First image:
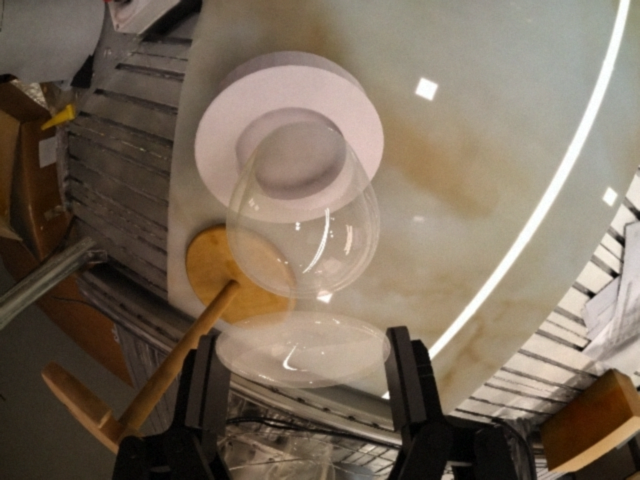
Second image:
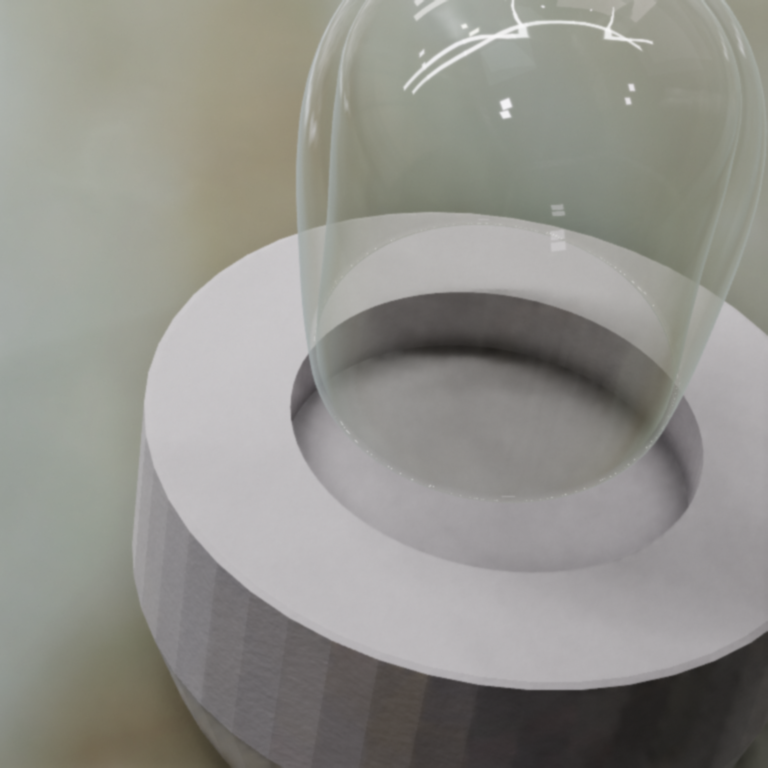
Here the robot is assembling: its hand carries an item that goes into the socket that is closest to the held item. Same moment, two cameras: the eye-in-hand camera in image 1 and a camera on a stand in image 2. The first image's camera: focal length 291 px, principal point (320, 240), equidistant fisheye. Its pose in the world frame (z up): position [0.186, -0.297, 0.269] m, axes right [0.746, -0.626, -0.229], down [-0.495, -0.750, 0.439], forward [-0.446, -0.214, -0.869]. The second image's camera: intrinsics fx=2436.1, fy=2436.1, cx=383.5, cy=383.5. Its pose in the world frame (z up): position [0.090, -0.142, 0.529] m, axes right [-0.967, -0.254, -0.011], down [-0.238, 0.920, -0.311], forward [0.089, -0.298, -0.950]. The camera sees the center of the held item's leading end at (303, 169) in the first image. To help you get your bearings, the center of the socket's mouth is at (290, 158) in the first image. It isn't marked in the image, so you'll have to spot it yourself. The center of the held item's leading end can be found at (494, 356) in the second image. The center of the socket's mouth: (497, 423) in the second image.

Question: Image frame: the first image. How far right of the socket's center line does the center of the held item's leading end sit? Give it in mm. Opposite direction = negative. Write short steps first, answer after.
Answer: Leading end at (303, 169), socket at (290, 158)
Gap along the axis ≈ 9.2 mm
Pushed straight in, it lands at (302, 161)
Its miss has a component of 11.5 px right
Scale that way ≈ 1.38 px/mm
Offset = 11.5 / 1.38 = 8.3 mm
=> 8.3
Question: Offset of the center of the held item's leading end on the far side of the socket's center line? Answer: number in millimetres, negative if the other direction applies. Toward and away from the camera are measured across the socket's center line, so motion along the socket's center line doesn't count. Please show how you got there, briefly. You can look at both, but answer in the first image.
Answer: The first image: leading end at (303, 169), socket at (290, 158)
The second image: leading end at (494, 356), socket at (497, 423)
Let g be the gap along the axis, d the offset away from the first image's camera, and s the offset to the right in the first image
s ≈ 8.3 mm
In the first image it looks 8.8 mm out along the axis: 0.57 g + 0.82 d - 0.03 s = 8.8
In the second image it looks -3.3 mm across the axis (right is positive): 0.65 d - 0.76 s = -3.3
Solving: g = 9.2 mm, d = 4.6 mm
=> 4.6
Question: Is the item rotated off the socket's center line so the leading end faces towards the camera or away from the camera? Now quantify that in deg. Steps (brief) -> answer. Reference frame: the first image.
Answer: Leading end at (303, 169)
50 mm back along its center line: (303, 212)
If it were straight, that would be at (312, 220)
The difference has a component of 8.4 px towards the camera
At about 1.19 px/mm, that's 8.4 / 1.19 = 7.1 mm
Its back end leans asin(7.1 / 50) = 8° that way, so its leading end points away from the camera
=> 8° away
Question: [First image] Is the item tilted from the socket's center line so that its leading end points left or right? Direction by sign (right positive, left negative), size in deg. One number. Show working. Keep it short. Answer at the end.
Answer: Leading end at (303, 169)
50 mm back along its center line: (303, 212)
If it were straight, that would be at (312, 220)
The difference has a component of 8.0 px left
At about 1.73 px/mm, that's 8.0 / 1.73 = 4.6 mm
Its back end leans asin(4.6 / 50) = 5° that way, so its leading end points right
=> 5
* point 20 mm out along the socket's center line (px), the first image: (292, 175)
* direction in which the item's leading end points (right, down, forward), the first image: [-0.04, -0.69, 0.73]
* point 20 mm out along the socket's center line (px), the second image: (514, 345)
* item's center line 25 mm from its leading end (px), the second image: (509, 270)
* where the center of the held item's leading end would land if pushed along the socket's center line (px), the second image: (487, 391)
